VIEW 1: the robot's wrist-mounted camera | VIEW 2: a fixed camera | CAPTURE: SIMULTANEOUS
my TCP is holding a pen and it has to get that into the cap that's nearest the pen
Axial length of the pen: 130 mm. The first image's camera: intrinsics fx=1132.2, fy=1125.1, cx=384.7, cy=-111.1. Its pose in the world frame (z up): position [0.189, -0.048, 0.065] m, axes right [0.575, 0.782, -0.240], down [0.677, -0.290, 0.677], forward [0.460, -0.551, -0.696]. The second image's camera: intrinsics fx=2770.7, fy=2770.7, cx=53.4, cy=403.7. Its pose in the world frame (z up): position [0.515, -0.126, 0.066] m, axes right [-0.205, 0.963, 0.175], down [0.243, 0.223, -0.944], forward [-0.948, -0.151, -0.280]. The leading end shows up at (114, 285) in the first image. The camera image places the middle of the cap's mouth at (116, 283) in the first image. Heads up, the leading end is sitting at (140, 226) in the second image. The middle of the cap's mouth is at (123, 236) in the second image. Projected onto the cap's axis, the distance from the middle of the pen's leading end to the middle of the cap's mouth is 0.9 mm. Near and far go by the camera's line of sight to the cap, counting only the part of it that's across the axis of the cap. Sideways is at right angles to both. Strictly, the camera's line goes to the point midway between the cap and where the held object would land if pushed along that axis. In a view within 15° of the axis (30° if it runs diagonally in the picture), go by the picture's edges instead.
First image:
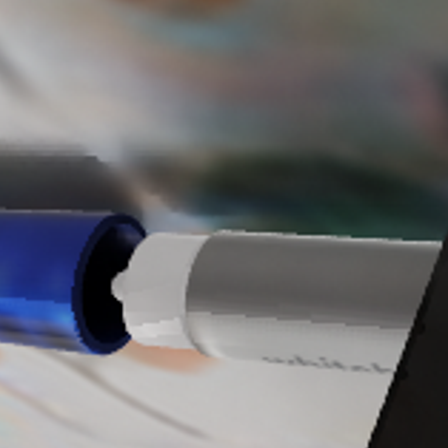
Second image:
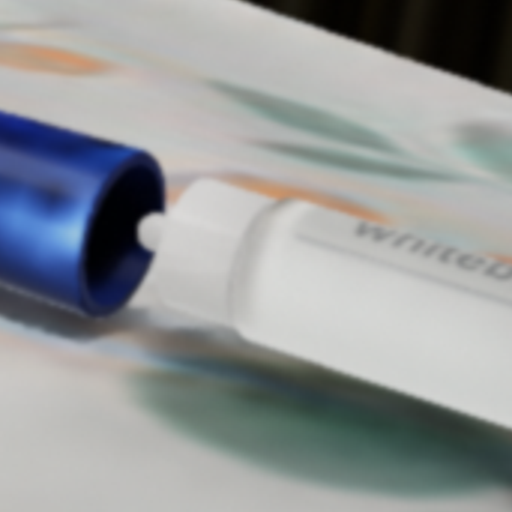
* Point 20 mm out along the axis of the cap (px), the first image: (265, 294)
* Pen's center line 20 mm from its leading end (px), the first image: (265, 296)
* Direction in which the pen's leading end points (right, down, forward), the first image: [-0.93, 0.06, 0.36]
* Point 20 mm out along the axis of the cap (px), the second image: (313, 296)
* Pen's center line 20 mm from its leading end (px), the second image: (330, 287)
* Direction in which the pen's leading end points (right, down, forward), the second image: [-0.84, -0.30, 0.45]
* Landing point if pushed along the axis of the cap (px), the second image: (132, 224)
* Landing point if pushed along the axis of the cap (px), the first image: (108, 284)
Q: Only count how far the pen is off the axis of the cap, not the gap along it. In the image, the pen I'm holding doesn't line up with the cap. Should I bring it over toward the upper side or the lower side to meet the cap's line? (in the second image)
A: lower
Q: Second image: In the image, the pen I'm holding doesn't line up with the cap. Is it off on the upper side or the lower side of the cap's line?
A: upper
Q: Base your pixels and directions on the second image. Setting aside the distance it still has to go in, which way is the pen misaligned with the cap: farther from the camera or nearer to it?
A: Farther
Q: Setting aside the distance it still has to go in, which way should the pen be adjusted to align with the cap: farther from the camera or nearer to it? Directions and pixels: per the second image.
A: Nearer
